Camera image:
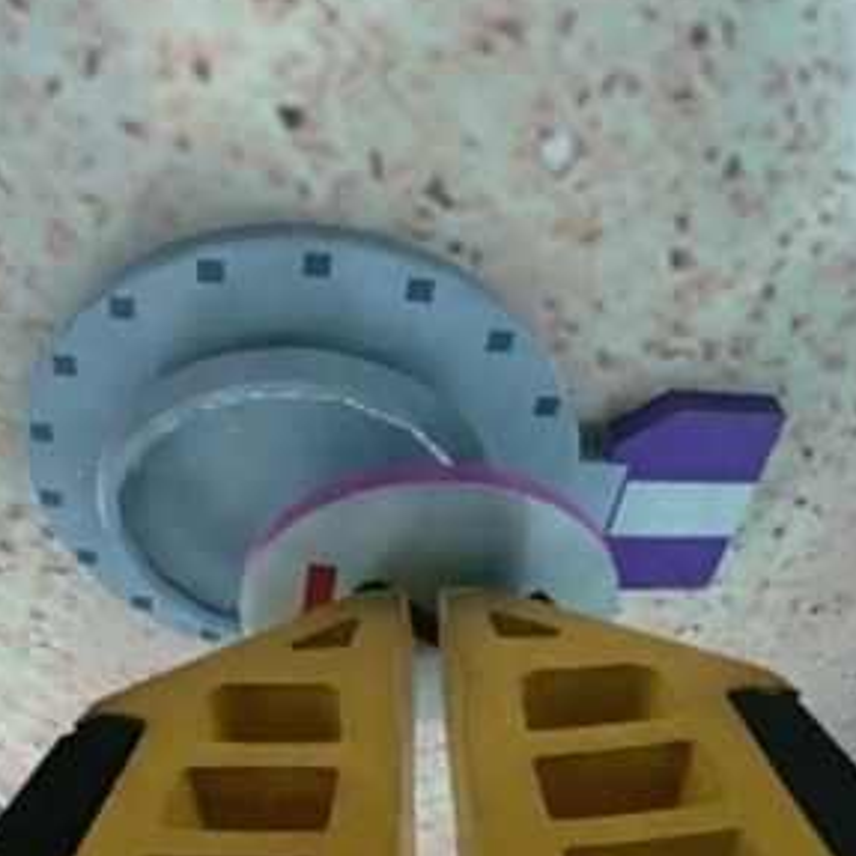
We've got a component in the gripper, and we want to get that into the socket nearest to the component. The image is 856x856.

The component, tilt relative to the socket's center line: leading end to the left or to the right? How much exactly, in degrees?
Right, 1°
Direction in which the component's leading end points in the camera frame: [-0.04, -0.49, 0.87]
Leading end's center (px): (428, 598)
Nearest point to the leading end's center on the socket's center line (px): (289, 619)
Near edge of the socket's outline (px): (285, 395)

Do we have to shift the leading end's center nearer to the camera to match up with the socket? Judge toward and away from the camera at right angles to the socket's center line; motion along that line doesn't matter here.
No

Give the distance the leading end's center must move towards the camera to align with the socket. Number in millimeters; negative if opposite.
-4
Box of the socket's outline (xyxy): [122, 398, 470, 639]
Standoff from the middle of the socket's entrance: 13 mm
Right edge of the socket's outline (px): (470, 533)
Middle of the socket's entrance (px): (294, 534)
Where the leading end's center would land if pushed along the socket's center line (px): (421, 513)
